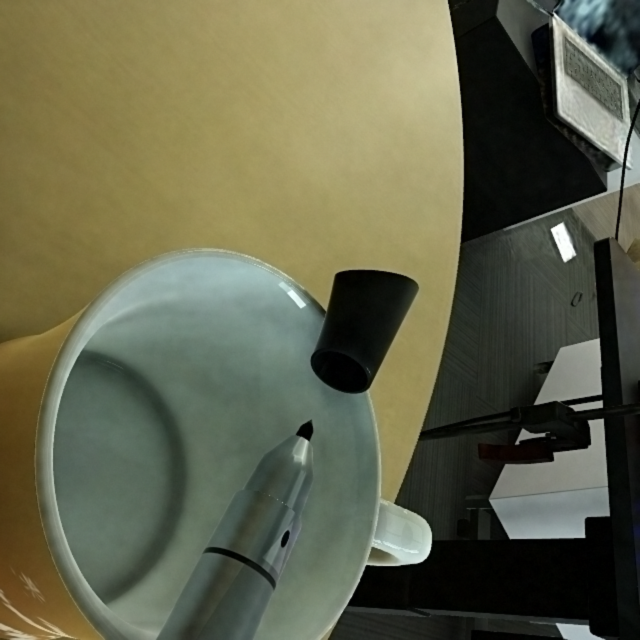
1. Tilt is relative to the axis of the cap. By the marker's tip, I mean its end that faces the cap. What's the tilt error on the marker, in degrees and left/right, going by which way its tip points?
2° left
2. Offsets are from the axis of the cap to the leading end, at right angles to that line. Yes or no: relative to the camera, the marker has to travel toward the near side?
No
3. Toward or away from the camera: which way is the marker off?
Toward the camera
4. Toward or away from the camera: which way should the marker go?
Away from the camera
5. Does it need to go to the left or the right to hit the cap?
right
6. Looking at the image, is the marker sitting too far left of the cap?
Yes
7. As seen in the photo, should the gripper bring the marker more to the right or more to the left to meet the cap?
It should bring it more to the right.
